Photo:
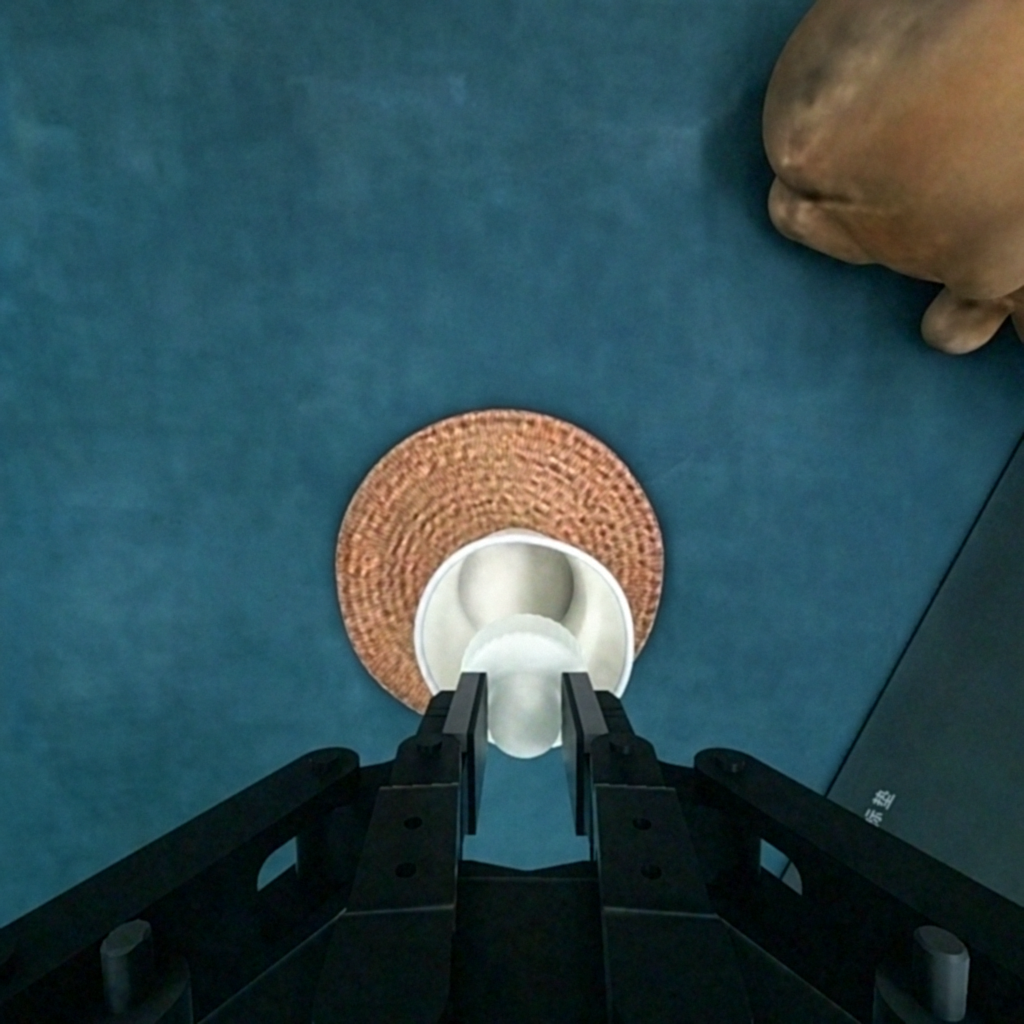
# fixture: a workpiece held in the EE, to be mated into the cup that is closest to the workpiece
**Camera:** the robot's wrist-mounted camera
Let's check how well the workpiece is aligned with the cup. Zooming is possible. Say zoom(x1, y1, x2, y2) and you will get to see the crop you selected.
zoom(280, 450, 670, 840)
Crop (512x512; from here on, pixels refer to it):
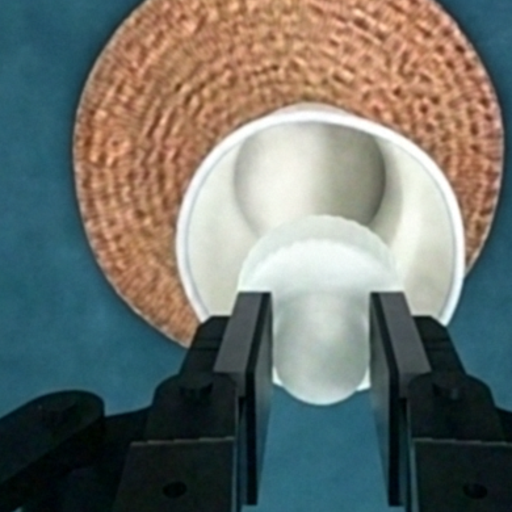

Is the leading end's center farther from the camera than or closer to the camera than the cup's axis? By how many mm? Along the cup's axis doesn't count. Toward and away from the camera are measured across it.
4.3 mm farther

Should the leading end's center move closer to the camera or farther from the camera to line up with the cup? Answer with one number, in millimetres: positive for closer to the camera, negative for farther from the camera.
4.3

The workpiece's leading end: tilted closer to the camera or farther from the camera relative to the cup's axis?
Closer

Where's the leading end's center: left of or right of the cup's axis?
Left

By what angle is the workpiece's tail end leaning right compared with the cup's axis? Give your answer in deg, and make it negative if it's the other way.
-4.3

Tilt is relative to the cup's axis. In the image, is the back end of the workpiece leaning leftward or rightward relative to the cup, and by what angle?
Leftward, 4.3°

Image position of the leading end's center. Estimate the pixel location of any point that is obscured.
[320, 291]

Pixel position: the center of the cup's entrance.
[320, 255]

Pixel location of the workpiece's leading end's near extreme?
[306, 214]

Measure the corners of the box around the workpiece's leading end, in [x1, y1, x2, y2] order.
[238, 214, 402, 364]

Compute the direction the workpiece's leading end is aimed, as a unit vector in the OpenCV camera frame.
[0.01, -0.23, 0.97]

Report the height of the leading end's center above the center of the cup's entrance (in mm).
11.5

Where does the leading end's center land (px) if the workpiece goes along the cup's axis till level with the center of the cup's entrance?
[317, 273]
